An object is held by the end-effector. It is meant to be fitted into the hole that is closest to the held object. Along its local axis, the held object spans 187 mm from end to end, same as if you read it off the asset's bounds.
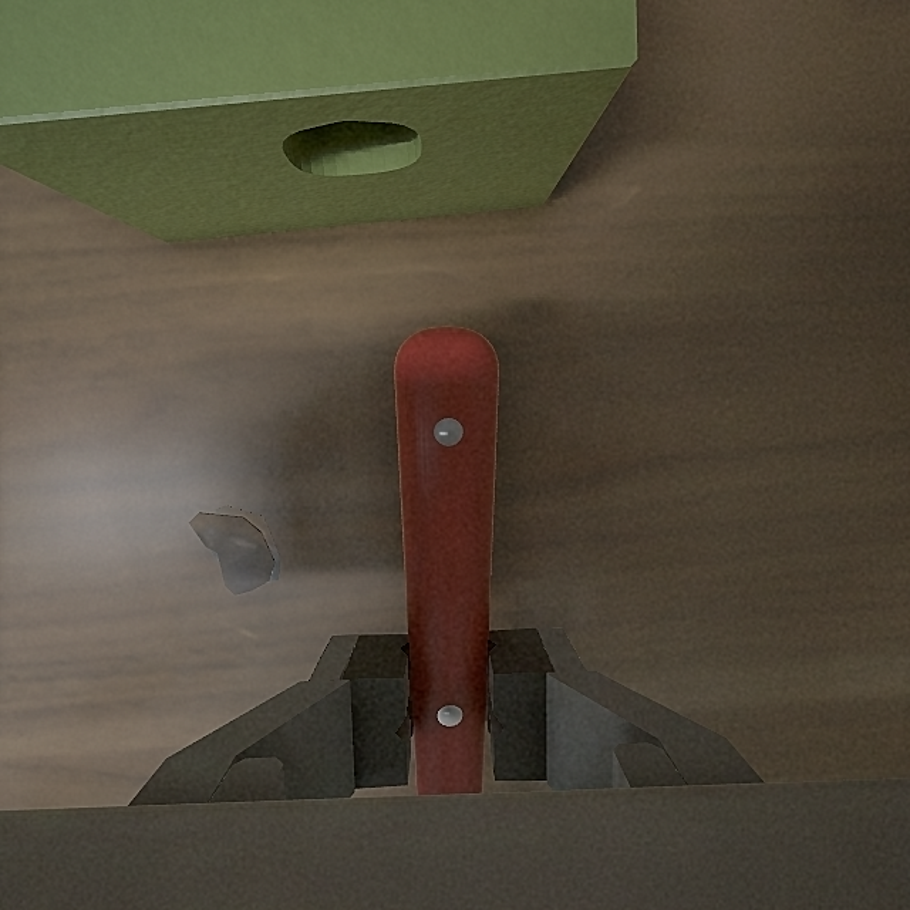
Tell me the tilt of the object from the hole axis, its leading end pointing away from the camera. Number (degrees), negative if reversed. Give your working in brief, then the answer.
Leading end at (446, 326)
50 mm back along its center line: (448, 616)
If it were straight, that would be at (476, 616)
The difference has a component of 2.4 px away from the camera
At about 2.99 px/mm, that's 2.4 / 2.99 = 0.8 mm
Its back end leans asin(0.8 / 50) = 1° that way, so its leading end points towards the camera
=> -1
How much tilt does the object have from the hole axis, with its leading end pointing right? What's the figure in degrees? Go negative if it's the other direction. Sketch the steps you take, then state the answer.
Leading end at (446, 326)
50 mm back along its center line: (448, 616)
If it were straight, that would be at (476, 616)
The difference has a component of 27.5 px left
At about 5.62 px/mm, that's 27.5 / 5.62 = 4.9 mm
Its back end leans asin(4.9 / 50) = 6° that way, so its leading end points right
=> 6
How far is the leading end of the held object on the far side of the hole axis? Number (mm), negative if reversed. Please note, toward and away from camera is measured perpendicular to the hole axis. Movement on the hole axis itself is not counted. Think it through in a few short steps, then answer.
Leading end at (446, 326), hole at (354, 151)
Gap along the axis ≈ 26.2 mm
Pushed straight in, it lands at (427, 142)
Its miss has a component of 3.6 px towards the camera
Scale that way ≈ 3.3 px/mm
Offset = 3.6 / 3.3 = 1.1 mm
=> -1.1
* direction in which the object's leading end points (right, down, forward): [0.00, -0.98, -0.19]
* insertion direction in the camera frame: [-0.10, -0.98, -0.18]
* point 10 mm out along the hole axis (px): (364, 224)
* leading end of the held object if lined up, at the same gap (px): (378, 333)
